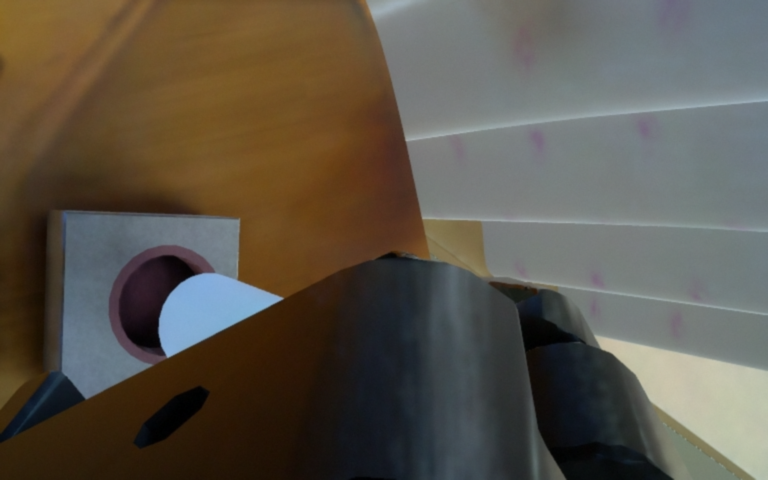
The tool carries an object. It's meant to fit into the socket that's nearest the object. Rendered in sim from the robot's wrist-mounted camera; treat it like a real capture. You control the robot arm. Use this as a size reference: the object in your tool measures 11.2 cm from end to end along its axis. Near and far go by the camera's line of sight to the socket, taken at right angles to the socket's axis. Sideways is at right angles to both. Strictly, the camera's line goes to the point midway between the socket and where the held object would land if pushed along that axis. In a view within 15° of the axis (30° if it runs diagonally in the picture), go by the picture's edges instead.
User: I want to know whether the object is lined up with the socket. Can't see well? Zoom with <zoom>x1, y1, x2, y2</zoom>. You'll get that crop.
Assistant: <zoom>70, 200, 290, 420</zoom>
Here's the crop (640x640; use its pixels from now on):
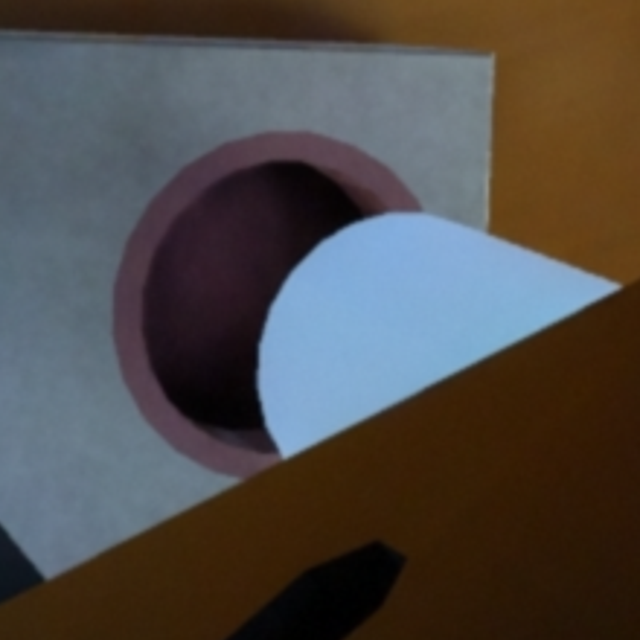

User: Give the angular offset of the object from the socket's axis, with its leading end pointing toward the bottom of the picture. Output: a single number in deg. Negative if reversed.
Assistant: -2
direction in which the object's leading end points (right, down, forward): [-0.47, -0.08, 0.88]
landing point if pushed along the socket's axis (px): [331, 329]

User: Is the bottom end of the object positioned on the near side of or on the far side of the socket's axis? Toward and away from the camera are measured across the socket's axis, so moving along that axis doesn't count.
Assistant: far side

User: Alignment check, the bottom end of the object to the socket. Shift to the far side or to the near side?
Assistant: near side
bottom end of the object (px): [395, 360]
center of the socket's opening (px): [284, 307]
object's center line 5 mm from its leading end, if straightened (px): [413, 368]
